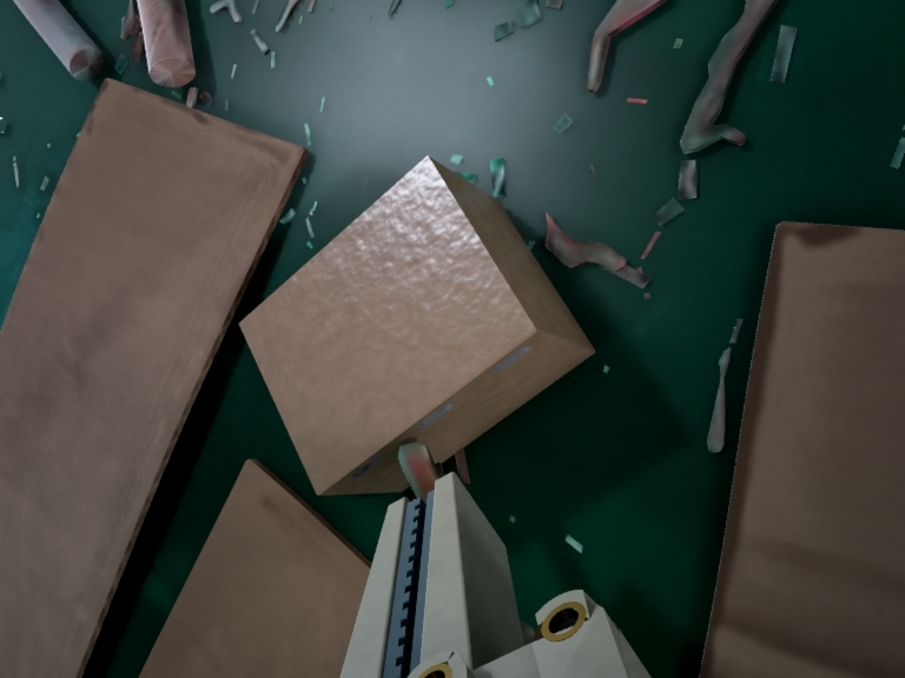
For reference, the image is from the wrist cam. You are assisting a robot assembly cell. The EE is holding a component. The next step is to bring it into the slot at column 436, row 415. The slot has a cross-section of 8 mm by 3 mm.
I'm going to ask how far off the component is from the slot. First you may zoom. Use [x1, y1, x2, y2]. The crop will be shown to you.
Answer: [320, 320, 490, 490]
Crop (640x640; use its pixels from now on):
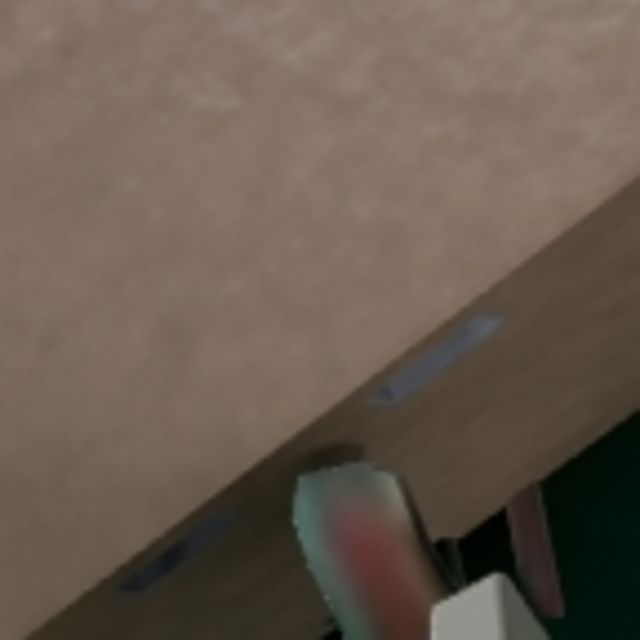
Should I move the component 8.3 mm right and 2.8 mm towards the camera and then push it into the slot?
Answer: Not yet. Tilt the component's rear end 8.1° towards the camera, pivoting on its leading end. Roll it 9.8° counterclockwise, as seen from its rear end. Then make that move, and slide it straight in.
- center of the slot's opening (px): (436, 359)
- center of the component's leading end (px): (322, 463)
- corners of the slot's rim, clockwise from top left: (369, 398), (476, 317), (503, 321), (398, 400)
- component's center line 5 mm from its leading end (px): (365, 542)
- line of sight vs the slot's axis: 71.5°
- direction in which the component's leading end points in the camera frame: [-0.49, -0.84, 0.25]
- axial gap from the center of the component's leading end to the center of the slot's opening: 1.3 mm
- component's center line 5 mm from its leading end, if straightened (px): (362, 540)
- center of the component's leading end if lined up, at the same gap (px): (447, 379)
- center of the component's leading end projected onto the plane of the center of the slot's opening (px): (312, 444)
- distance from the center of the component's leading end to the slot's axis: 8.7 mm
